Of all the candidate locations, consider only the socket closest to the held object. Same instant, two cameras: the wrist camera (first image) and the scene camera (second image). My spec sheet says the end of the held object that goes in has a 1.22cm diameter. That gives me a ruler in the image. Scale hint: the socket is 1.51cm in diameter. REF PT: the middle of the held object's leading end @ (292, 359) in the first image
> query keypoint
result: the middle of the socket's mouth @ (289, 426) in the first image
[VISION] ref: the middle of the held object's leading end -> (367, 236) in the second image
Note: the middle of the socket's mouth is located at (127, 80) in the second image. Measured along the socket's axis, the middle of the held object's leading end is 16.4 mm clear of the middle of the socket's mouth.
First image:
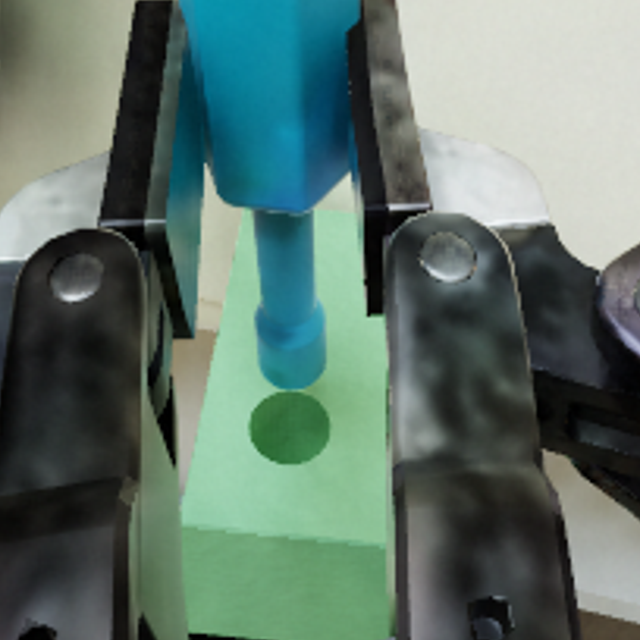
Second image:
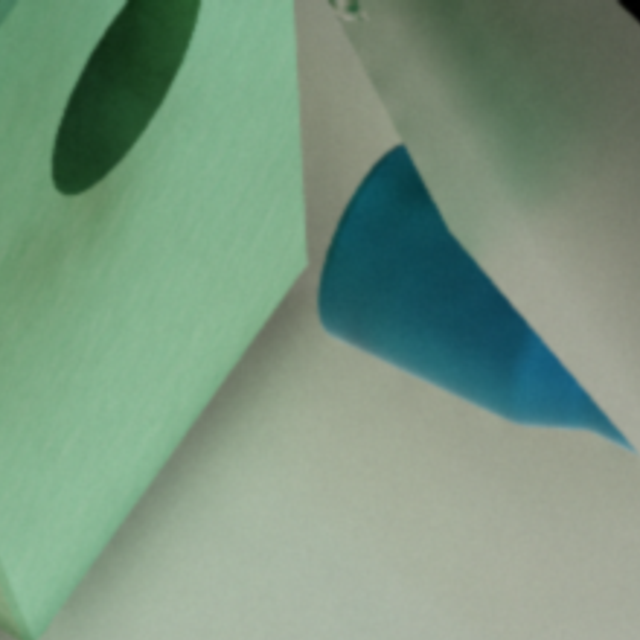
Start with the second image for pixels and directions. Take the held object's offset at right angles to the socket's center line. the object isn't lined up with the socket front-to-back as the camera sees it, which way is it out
back, away from the camera
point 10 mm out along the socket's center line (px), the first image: (292, 391)
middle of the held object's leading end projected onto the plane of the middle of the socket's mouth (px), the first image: (289, 418)
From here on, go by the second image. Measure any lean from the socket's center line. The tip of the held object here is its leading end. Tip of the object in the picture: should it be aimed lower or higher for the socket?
higher
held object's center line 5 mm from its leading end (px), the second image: (442, 272)
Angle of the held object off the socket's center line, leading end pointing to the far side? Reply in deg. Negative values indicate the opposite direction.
6
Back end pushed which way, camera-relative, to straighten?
Away from the camera.
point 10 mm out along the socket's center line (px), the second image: (271, 170)
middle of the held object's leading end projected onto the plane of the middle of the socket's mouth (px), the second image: (132, 89)
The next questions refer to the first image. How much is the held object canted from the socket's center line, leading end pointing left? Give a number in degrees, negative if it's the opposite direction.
-4
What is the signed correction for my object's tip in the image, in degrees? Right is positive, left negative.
-4°
